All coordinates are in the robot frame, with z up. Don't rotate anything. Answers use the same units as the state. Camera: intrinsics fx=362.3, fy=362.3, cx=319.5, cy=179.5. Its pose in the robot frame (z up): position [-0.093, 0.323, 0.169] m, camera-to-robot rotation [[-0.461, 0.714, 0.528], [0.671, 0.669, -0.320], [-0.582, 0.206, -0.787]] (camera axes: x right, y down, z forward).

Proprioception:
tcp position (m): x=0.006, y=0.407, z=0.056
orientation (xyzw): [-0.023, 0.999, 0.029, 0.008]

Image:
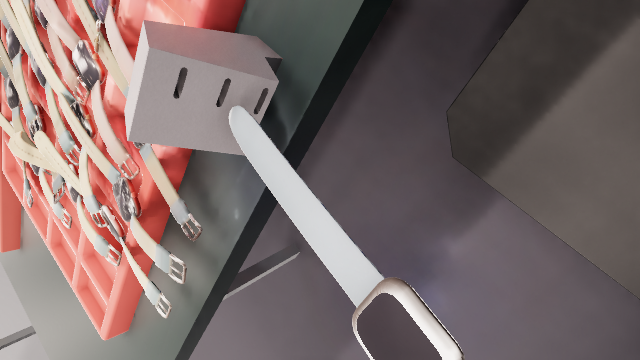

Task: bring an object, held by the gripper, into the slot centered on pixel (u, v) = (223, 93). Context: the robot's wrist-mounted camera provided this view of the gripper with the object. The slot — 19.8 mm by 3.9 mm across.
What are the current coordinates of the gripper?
x=0.006, y=0.407, z=0.056
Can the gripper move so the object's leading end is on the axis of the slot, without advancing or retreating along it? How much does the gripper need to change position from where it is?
x=-0.007, y=-0.002, z=0.005
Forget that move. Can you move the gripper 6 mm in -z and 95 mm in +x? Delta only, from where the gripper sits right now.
x=0.095, y=0.000, z=-0.006
